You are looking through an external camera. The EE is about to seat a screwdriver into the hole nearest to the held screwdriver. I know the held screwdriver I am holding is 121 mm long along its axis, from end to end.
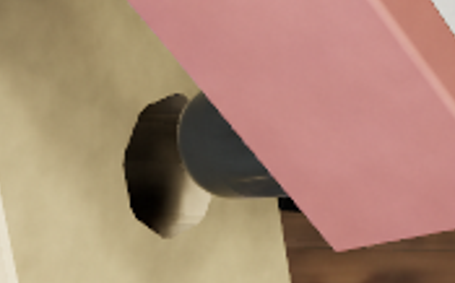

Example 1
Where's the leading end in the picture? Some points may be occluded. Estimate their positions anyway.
[209, 146]

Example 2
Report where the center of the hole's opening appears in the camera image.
[173, 165]

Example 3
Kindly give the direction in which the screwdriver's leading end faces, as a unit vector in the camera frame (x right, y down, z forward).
[-0.79, 0.18, 0.59]

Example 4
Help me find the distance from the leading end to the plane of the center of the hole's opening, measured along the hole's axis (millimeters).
5

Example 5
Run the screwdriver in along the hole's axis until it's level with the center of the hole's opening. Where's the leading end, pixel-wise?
[160, 143]

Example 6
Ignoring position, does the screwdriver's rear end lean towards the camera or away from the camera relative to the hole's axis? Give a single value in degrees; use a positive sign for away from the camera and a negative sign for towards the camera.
-8.2

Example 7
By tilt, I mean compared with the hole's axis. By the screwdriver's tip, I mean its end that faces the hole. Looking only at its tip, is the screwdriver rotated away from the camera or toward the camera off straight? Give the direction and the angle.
Away from the camera, 8.2°

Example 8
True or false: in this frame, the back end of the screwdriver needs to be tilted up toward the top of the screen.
False

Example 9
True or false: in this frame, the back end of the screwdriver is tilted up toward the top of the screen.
True

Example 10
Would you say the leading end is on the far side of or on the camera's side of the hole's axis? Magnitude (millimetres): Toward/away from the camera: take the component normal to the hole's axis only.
2 mm to the camera's side
